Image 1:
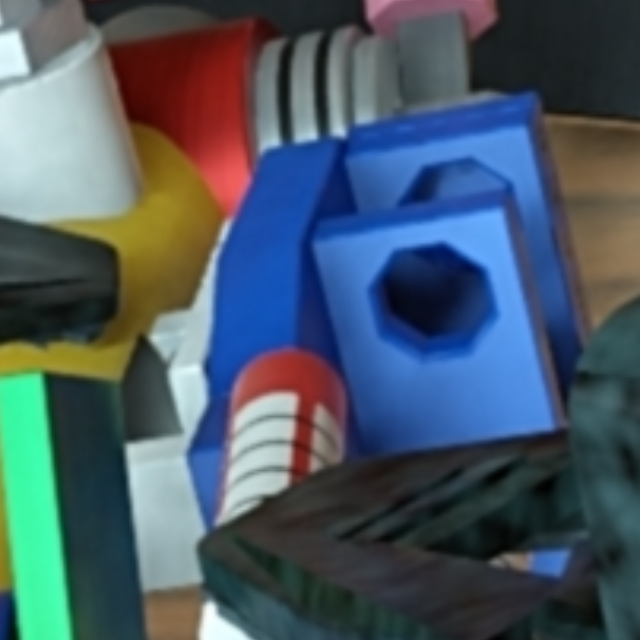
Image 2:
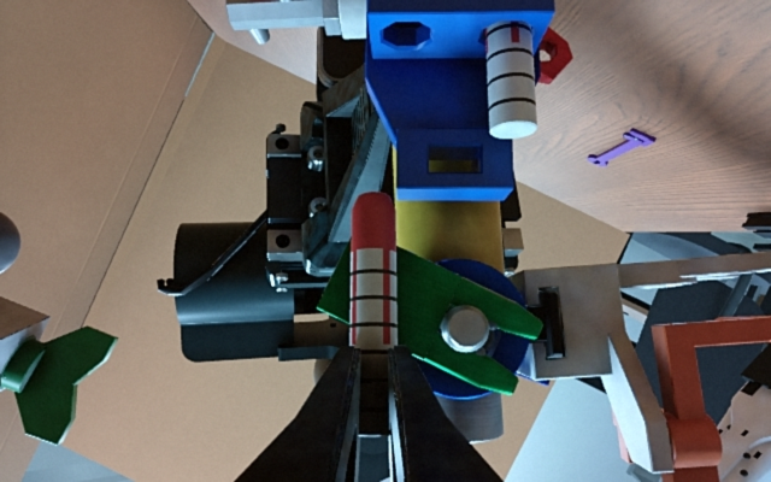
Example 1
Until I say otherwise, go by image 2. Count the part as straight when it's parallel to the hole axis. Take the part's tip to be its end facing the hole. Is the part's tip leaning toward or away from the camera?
It's leaning away from the camera.

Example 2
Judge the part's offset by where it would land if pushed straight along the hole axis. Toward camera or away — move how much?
6 mm toward the camera.

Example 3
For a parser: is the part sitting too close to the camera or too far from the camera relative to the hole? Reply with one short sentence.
It is too far from the camera.

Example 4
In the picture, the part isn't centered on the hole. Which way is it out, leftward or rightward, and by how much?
Leftward, 7 mm

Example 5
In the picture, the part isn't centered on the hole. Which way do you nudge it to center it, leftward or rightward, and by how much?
Rightward, 7 mm
